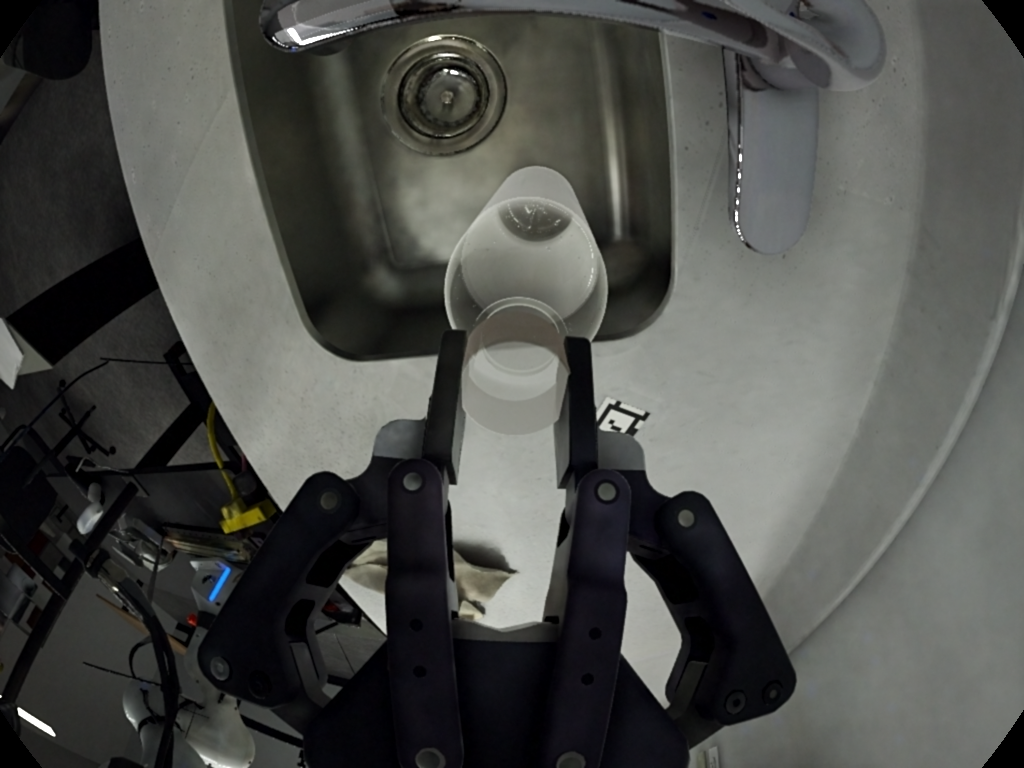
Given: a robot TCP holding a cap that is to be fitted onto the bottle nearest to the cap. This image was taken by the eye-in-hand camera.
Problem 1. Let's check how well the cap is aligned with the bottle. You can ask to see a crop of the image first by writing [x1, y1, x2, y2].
[420, 210, 640, 430]
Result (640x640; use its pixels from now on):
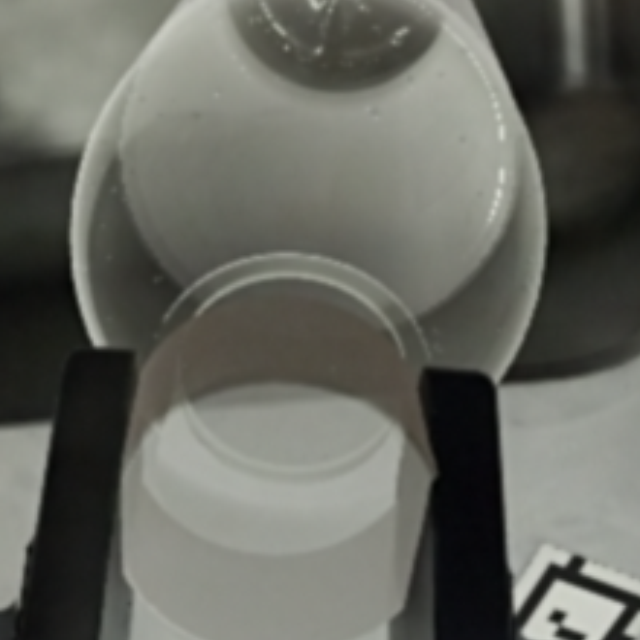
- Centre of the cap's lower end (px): (276, 432)
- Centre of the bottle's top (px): (289, 393)
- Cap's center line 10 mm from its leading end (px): (276, 484)
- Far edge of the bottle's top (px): (273, 511)
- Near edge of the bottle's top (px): (306, 261)
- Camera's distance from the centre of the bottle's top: 14.0 cm
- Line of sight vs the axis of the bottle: 29 degrees
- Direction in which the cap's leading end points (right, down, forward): [0.00, -0.53, 0.85]
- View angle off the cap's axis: 29 degrees
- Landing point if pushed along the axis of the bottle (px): (288, 348)

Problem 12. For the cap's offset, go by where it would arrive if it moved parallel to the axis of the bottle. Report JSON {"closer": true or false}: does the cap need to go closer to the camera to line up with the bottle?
{"closer": false}

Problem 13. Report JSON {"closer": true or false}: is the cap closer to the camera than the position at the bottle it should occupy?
{"closer": true}

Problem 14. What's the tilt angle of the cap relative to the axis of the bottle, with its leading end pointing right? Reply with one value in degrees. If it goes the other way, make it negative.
-4

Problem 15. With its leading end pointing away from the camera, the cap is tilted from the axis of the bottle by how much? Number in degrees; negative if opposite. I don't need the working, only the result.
3

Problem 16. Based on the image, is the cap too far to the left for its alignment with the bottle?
Yes
